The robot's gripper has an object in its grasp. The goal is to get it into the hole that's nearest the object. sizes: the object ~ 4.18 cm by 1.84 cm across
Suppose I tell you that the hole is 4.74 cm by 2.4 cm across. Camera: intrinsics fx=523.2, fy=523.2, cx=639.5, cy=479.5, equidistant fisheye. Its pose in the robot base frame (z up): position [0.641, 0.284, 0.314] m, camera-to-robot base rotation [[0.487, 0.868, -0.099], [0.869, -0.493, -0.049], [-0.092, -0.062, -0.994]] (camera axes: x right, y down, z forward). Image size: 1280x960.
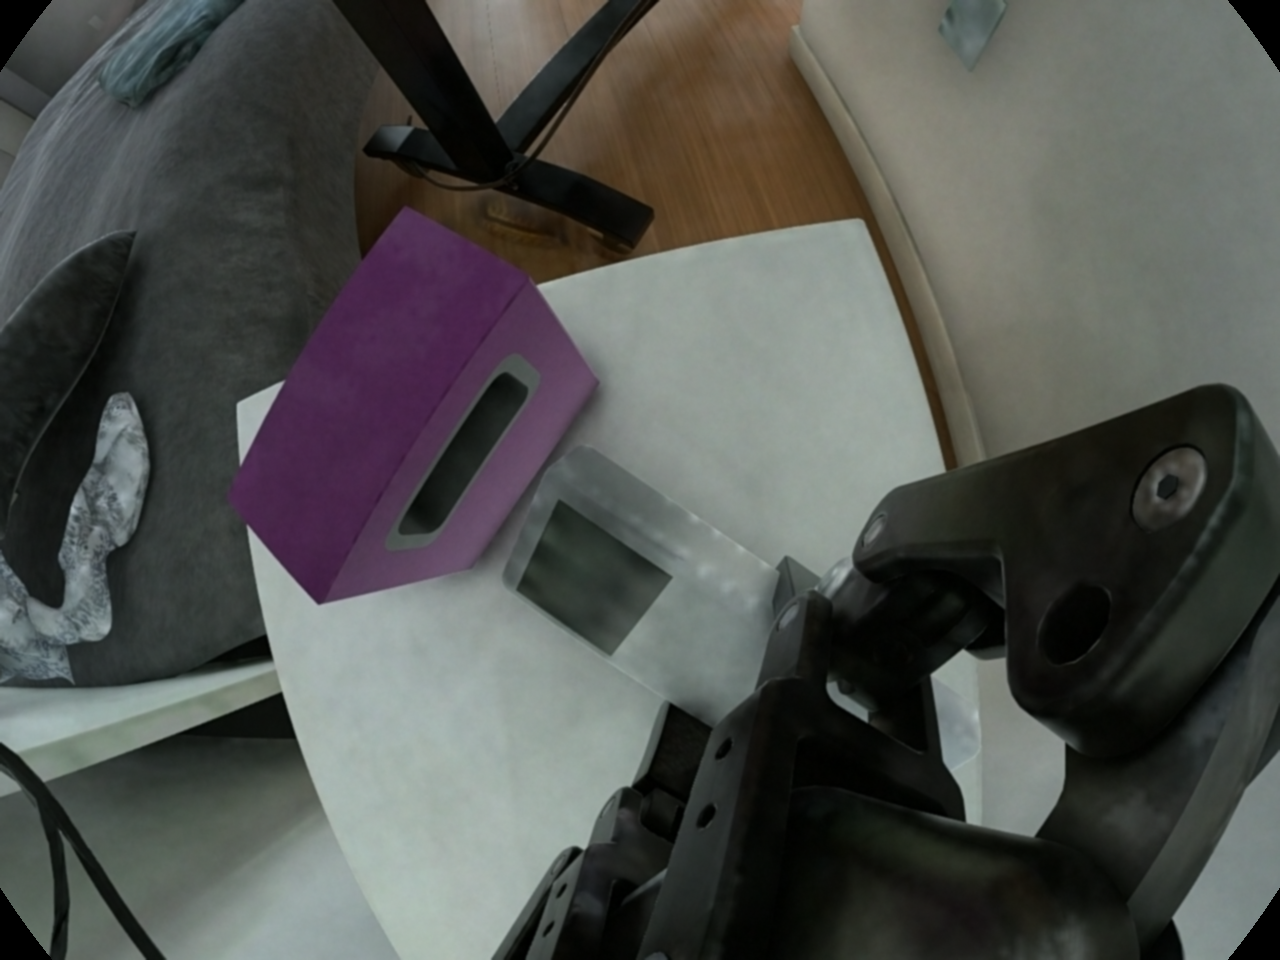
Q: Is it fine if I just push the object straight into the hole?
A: No. Turn the object 33° clockwise, as seen from its tail end. Then slide it straight in.

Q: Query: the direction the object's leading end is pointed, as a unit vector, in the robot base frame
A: [-0.89, -0.45, 0.02]

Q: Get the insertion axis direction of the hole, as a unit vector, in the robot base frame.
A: [-0.90, -0.43, 0.00]

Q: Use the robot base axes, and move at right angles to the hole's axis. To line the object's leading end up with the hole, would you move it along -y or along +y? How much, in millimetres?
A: +y, 0.3 mm

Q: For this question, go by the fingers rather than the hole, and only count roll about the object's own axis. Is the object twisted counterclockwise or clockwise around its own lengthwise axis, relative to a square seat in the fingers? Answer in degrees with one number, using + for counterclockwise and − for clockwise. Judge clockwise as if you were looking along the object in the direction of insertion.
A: 20

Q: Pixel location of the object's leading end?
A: [534, 514]

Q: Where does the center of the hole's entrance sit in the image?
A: [464, 458]

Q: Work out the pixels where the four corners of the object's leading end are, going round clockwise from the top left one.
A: [543, 465], [580, 437], [528, 550], [494, 583]

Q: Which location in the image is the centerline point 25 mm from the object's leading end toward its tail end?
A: [621, 574]

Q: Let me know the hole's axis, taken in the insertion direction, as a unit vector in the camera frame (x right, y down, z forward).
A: [-0.81, -0.57, 0.11]

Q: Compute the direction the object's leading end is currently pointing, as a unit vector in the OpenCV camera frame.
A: [-0.83, -0.56, 0.09]

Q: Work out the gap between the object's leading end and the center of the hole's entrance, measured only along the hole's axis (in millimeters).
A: 23.2 mm

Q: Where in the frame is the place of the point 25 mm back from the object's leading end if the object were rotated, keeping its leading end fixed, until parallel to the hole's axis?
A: [619, 577]

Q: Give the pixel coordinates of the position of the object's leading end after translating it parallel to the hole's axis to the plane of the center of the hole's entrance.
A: [463, 459]

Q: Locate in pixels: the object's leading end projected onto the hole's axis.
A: [535, 513]

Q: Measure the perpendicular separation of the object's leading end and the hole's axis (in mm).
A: 0.5 mm
